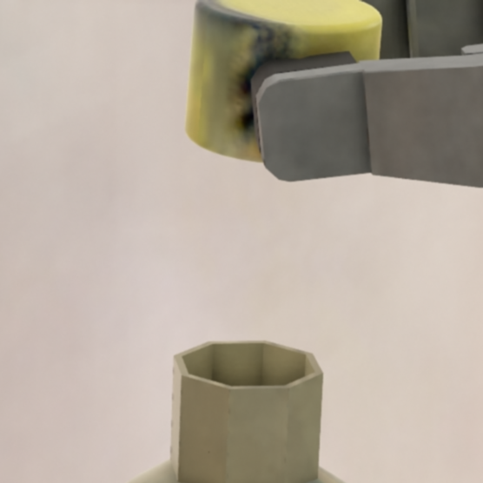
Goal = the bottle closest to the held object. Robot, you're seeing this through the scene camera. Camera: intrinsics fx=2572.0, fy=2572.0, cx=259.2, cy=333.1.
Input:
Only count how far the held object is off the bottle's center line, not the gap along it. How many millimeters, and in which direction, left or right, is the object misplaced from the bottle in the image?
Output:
3.8 mm, right

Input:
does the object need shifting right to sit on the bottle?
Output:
no

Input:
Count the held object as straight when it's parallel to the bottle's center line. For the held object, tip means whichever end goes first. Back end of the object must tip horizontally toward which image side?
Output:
Left

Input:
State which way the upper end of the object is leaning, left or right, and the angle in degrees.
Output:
Right, 2 degrees
